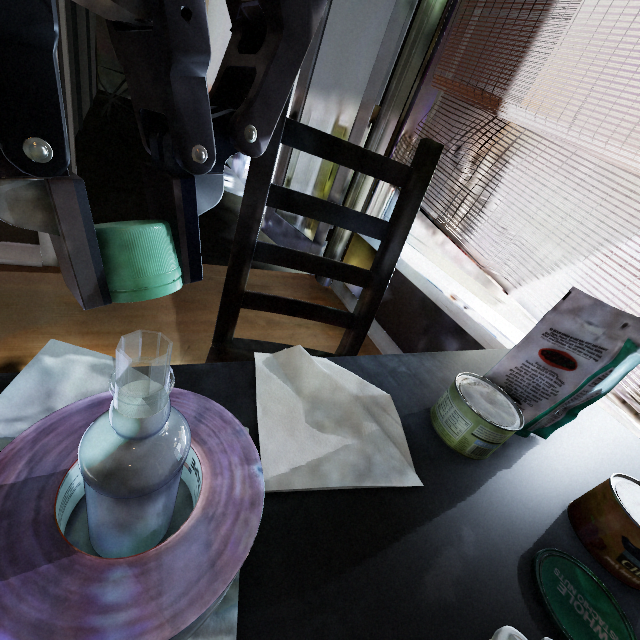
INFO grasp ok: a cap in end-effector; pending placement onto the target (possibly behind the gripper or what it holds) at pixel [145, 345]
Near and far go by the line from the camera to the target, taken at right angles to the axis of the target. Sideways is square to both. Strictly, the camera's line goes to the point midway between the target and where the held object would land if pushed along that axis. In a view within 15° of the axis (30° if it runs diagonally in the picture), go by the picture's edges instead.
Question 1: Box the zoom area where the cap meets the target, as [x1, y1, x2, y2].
[40, 200, 290, 450]
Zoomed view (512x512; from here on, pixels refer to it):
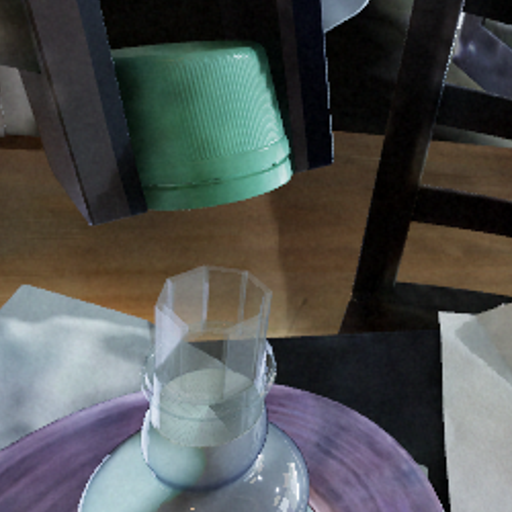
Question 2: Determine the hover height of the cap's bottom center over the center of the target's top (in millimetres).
29 mm
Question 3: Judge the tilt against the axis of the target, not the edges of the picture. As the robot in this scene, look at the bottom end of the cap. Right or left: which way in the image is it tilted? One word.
right
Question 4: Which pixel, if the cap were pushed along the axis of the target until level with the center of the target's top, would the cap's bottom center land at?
x=206, y=309
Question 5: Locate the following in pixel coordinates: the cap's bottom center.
x=214, y=185
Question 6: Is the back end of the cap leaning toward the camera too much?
No
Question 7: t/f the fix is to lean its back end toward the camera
true
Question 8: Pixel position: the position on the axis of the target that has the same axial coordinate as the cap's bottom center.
x=225, y=175
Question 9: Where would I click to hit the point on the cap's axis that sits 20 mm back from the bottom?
x=181, y=65
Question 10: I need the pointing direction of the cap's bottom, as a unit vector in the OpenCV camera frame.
[0.04, 0.92, 0.39]
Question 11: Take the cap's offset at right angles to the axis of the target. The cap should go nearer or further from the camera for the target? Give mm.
Further, 4 mm.
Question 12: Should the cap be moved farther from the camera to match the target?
Yes
